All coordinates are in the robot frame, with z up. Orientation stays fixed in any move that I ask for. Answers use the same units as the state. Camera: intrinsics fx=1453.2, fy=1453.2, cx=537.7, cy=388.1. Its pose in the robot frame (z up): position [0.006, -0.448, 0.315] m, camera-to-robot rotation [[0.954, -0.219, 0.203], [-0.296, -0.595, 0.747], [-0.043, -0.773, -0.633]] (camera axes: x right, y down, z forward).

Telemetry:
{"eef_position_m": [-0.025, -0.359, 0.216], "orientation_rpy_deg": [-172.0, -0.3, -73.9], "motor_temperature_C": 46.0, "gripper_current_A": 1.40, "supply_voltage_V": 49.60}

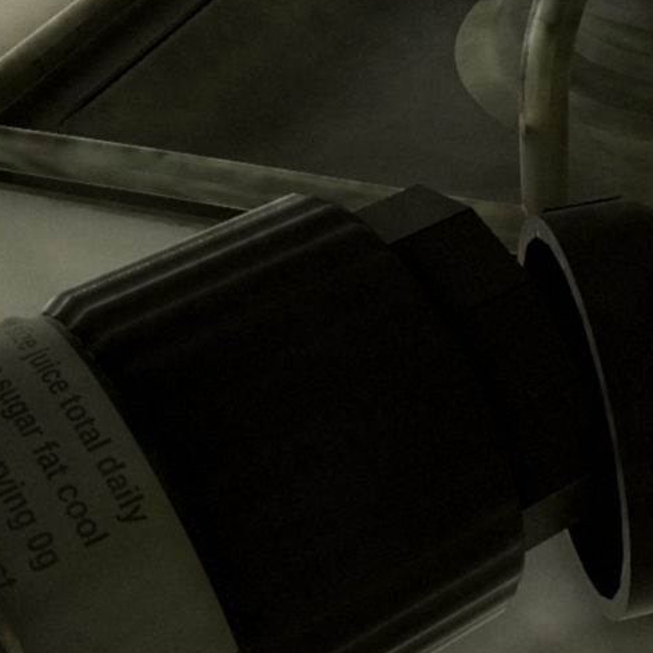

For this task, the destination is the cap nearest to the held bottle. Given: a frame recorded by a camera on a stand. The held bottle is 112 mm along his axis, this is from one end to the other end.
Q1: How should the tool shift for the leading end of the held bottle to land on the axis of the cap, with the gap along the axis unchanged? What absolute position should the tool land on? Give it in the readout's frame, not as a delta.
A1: [-0.025, -0.359, 0.207]
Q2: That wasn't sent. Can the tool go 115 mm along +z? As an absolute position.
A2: [-0.025, -0.359, 0.331]
